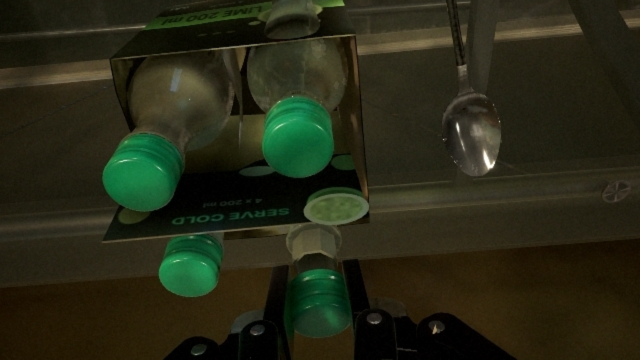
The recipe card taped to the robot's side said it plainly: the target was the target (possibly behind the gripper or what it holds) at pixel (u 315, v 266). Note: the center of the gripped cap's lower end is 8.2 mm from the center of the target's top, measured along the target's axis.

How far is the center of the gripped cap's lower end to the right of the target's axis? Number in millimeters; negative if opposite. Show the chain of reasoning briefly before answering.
Leading end at (318, 286), target at (315, 266)
Gap along the axis ≈ 8.2 mm
Pushed straight on, it lands at (317, 272)
Its miss has a component of 2.1 px right
Scale that way ≈ 2.29 px/mm
Offset = 2.1 / 2.29 = 0.9 mm
So: 0.9
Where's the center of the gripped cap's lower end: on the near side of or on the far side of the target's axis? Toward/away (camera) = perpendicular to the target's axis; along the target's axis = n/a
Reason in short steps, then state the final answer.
Leading end at (318, 286), target at (315, 266)
Gap along the axis ≈ 8.2 mm
Pushed straight on, it lands at (317, 272)
Its miss has a component of 5.5 px to the far side
Scale that way ≈ 1.59 px/mm
Offset = 5.5 / 1.59 = 3.5 mm
So: Far side
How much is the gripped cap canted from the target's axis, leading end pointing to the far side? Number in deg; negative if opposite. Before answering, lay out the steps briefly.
Leading end at (318, 286)
10 mm back along its center line: (319, 307)
If it were straight, that would be at (319, 305)
The difference has a component of 1.5 px to the far side
At about 1.58 px/mm, that's 1.5 / 1.58 = 0.9 mm
Its rear end leans asin(0.9 / 10) = 5° that way, so its leading end points to the near side
So: -5
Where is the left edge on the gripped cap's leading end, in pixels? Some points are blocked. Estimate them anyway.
(288, 288)
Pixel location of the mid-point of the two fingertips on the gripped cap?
(318, 281)
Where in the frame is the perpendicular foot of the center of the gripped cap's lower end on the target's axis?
(315, 281)
